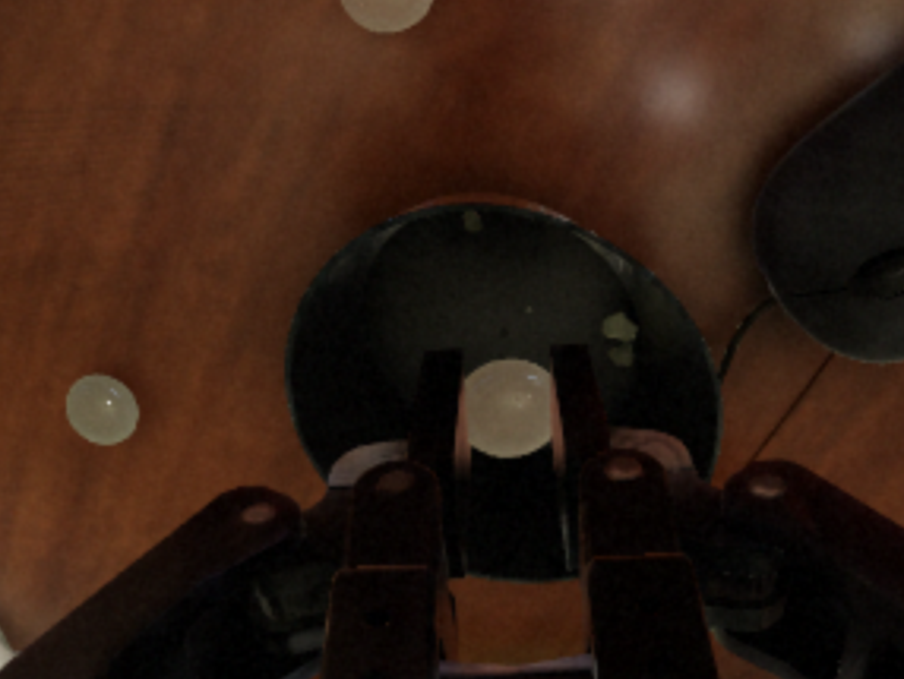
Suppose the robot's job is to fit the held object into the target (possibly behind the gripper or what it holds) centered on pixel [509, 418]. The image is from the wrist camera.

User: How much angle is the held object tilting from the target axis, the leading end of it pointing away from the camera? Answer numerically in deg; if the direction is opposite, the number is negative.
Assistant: -6
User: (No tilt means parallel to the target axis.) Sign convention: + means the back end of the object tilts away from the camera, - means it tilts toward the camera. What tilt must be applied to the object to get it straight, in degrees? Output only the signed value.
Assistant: -6
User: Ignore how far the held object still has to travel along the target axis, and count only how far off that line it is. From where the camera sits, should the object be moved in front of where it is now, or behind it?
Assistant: behind
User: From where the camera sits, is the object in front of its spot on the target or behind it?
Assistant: in front
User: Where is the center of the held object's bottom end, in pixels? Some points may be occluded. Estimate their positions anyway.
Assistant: x=508, y=395
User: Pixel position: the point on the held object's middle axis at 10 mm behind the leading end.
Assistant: x=510, y=429
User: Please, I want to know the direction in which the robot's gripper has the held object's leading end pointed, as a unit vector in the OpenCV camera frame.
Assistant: [-0.07, -0.57, 0.82]
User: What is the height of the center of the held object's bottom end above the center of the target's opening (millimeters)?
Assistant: 8.2
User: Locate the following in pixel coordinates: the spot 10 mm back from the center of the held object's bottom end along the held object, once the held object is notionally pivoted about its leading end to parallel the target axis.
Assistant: x=509, y=424
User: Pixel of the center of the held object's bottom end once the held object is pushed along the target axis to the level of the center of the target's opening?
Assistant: x=507, y=374
